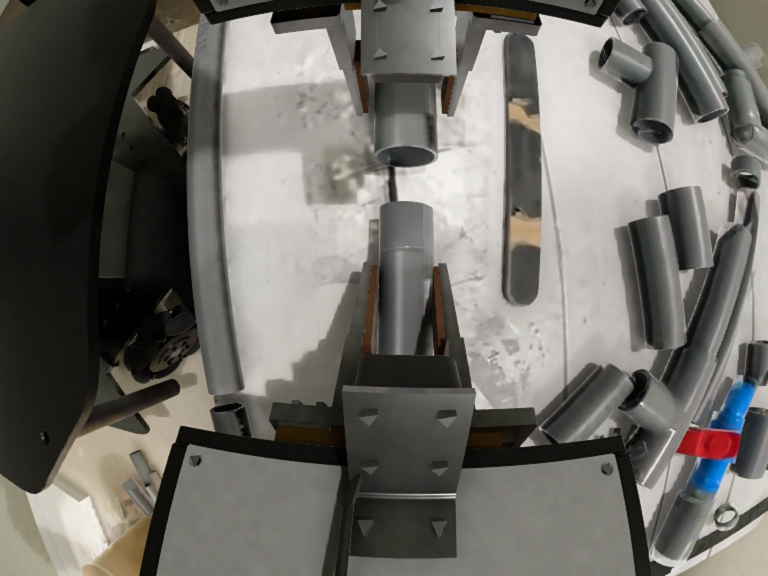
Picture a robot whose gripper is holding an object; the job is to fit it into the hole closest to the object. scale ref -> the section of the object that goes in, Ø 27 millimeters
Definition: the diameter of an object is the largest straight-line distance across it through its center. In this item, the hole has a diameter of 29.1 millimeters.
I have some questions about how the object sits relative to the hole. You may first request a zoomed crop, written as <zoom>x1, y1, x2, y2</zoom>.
<zoom>250, 100, 580, 430</zoom>
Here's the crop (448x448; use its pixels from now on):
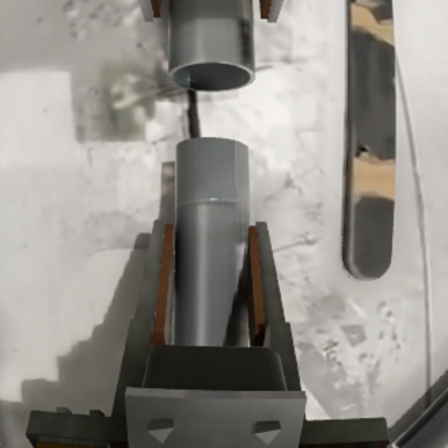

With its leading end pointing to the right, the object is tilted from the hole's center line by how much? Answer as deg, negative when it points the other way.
1

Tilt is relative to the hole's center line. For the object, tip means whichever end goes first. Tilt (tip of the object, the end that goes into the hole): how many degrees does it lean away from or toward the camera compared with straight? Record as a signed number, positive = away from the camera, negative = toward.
5°

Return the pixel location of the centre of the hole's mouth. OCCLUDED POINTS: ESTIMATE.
x=211, y=76

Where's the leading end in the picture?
x=212, y=148

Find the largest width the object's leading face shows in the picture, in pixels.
74

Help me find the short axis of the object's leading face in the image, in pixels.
22

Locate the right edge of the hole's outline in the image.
x=251, y=77

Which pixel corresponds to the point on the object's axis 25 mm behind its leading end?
x=210, y=215

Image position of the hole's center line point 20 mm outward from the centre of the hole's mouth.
x=211, y=127

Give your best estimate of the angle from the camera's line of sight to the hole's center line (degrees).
69

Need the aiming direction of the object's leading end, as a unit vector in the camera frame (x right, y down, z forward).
[0.03, -1.00, 0.09]

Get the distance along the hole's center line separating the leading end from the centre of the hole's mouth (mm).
27.7

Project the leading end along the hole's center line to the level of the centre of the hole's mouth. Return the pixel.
x=211, y=78
